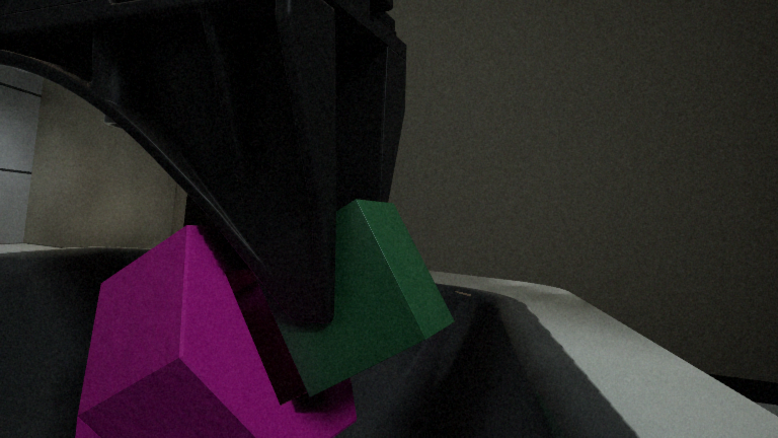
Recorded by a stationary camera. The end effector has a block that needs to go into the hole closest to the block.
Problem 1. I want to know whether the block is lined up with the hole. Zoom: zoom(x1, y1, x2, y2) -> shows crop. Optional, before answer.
zoom(180, 158, 460, 438)
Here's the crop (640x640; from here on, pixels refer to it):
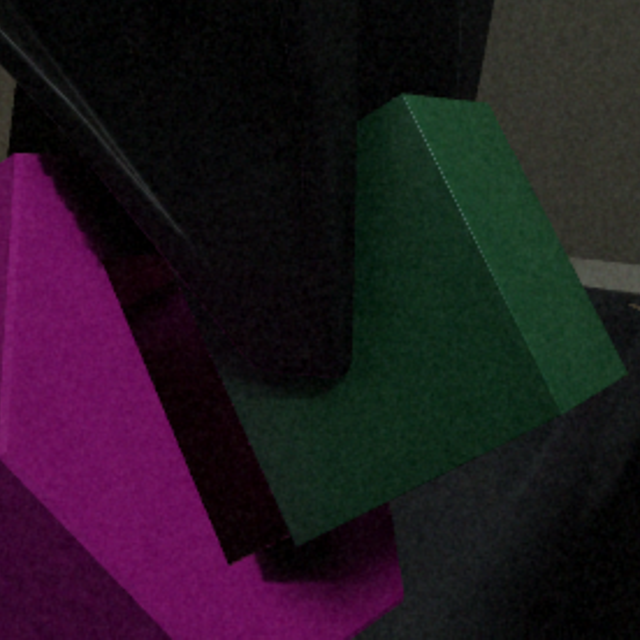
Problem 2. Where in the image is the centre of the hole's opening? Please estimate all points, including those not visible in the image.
(227, 390)
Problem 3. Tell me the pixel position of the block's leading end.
(284, 374)
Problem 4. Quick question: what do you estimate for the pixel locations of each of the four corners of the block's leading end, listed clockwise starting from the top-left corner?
(159, 244), (274, 232), (395, 490), (295, 547)
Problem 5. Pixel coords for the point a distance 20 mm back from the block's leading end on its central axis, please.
(411, 303)
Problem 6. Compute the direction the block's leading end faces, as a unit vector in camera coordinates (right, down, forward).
[-0.81, 0.49, 0.32]
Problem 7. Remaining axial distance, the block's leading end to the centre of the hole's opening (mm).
8.0 mm
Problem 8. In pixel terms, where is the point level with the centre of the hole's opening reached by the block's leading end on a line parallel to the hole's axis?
(235, 401)
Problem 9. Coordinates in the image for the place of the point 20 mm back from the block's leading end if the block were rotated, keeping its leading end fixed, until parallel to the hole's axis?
(412, 304)
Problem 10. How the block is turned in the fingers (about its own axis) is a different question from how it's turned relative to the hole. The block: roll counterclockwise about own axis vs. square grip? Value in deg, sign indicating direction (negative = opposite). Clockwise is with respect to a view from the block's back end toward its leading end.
0
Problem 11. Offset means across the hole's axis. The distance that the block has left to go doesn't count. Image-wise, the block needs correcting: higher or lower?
Higher
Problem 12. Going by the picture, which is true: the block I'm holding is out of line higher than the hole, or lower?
lower
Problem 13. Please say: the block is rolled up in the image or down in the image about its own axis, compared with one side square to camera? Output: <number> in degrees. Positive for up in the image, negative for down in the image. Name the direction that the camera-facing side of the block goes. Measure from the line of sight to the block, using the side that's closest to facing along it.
6
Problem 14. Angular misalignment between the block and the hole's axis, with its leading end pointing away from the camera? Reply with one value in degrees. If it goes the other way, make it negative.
0
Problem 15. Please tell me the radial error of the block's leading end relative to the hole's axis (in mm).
1.7
